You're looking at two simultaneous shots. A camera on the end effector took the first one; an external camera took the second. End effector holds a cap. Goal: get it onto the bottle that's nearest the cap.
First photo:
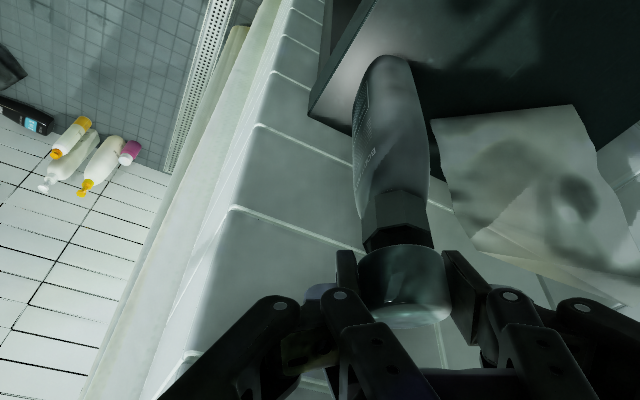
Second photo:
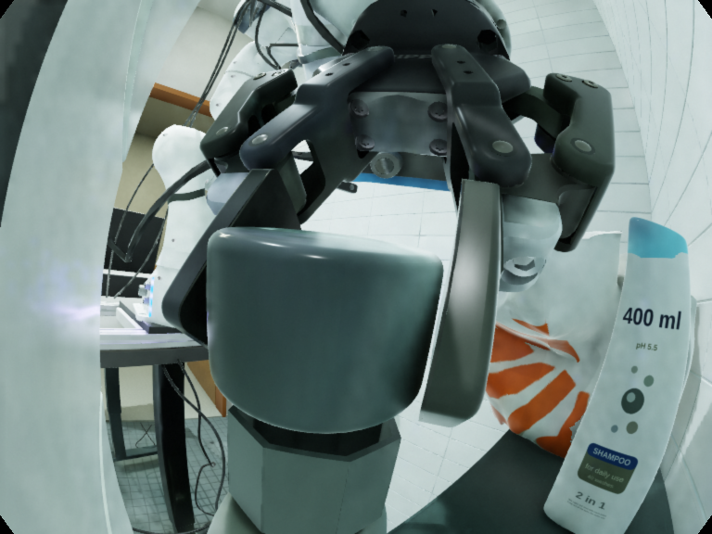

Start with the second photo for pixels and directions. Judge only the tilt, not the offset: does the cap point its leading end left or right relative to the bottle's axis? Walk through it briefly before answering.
Leading end at (317, 371)
20 mm back along its center line: (328, 258)
If it were straight, that would be at (333, 258)
The difference has a component of 4.7 px left
At about 6.12 px/mm, that's 4.7 / 6.12 = 0.8 mm
Its rear end leans asin(0.8 / 20) = 2° that way, so its leading end points right
Final answer: Right
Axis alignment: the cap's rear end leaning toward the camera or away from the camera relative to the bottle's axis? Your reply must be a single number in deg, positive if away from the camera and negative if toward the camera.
-12
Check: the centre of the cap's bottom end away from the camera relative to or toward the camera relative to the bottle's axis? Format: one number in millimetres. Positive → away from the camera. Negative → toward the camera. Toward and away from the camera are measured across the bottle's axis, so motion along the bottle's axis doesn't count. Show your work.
The second photo: leading end at (317, 371), bottle at (317, 413)
The first photo: leading end at (398, 261), bottle at (398, 246)
Let g be the gap along the axis, d the offset away from the second photo's camera, and s the offset to the right in the second photo
s ≈ -1.0 mm
In the second photo it looks 7.3 mm out along the axis: 0.9 g + 0.44 d = 7.3
In the first photo it looks 6.3 mm out along the axis: 0.79 g - 0.6 d - 0.09 s = 6.3
Solving: g = 8.0 mm, d = 0.2 mm
Final answer: 0.2
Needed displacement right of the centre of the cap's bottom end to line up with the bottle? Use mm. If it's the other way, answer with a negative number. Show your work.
Leading end at (317, 371), bottle at (317, 413)
Gap along the axis ≈ 8.0 mm
Pushed straight on, it lands at (312, 411)
Its miss has a component of 5.4 px left
Scale that way ≈ 5.53 px/mm
Offset = 5.4 / 5.53 = 1.0 mm
Final answer: 1.0
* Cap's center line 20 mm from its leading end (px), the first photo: (404, 309)
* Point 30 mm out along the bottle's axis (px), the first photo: (407, 309)
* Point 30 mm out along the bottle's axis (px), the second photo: (341, 247)
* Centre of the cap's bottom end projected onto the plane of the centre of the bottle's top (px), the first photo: (396, 246)
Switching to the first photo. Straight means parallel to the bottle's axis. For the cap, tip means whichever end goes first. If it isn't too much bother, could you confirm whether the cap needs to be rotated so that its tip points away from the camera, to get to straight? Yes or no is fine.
Yes
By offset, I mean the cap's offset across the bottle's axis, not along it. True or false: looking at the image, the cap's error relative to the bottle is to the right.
False
